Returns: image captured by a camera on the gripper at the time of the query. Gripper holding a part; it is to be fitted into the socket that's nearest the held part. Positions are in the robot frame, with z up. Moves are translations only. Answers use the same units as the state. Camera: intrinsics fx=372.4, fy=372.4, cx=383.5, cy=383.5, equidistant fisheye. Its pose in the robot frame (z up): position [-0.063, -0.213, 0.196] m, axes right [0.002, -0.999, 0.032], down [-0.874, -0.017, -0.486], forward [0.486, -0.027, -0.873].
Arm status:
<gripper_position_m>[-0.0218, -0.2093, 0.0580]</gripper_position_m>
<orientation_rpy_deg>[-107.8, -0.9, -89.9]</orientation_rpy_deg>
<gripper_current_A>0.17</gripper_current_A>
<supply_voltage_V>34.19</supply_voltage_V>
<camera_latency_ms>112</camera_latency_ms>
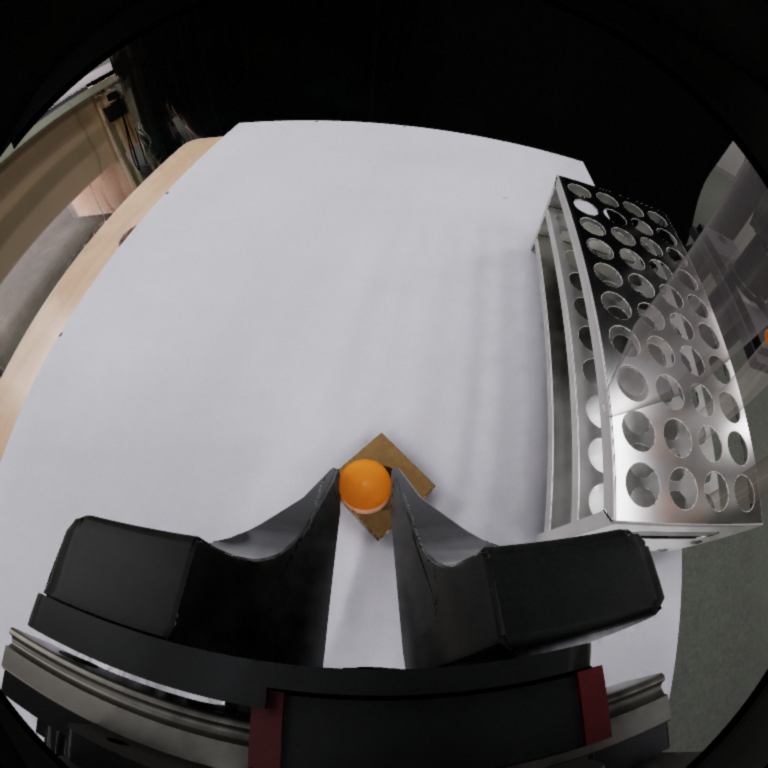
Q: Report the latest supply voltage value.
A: 34.19 V
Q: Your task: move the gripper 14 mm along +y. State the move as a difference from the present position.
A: [0.0000, 0.0140, 0.0000]
